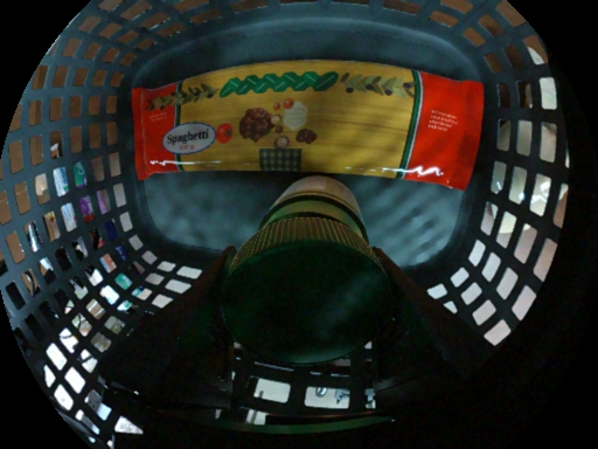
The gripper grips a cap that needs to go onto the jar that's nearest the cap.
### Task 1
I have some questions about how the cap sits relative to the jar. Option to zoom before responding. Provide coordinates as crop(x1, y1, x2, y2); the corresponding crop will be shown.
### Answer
crop(170, 120, 440, 390)
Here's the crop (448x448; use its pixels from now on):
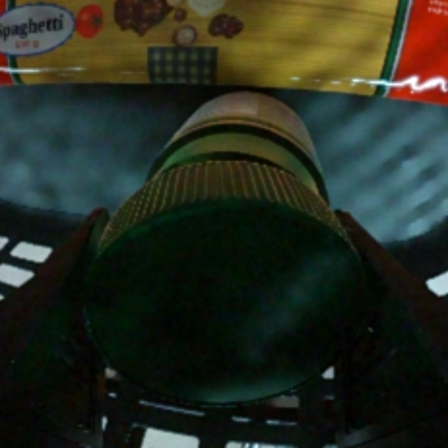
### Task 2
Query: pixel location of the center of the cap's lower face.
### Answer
[223, 279]
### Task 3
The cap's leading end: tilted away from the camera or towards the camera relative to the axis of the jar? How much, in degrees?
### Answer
Away, 4°
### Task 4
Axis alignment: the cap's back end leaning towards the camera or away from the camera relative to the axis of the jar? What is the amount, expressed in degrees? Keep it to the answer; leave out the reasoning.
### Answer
Towards, 4°
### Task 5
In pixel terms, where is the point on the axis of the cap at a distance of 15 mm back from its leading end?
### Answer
[226, 319]
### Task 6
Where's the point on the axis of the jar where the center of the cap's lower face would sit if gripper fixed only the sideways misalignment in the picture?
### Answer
[221, 277]
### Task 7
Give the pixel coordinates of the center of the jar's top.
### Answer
[228, 245]
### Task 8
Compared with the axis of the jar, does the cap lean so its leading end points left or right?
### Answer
Left
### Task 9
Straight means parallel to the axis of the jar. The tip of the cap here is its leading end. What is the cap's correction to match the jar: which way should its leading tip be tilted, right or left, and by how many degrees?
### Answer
Right, 10 degrees
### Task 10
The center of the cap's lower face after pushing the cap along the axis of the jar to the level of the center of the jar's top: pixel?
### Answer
[229, 247]
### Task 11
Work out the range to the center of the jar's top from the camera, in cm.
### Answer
10.6 cm
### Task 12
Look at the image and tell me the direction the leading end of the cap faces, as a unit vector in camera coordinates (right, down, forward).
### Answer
[-0.02, -0.36, 0.93]
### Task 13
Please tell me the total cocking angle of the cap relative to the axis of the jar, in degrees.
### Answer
10°
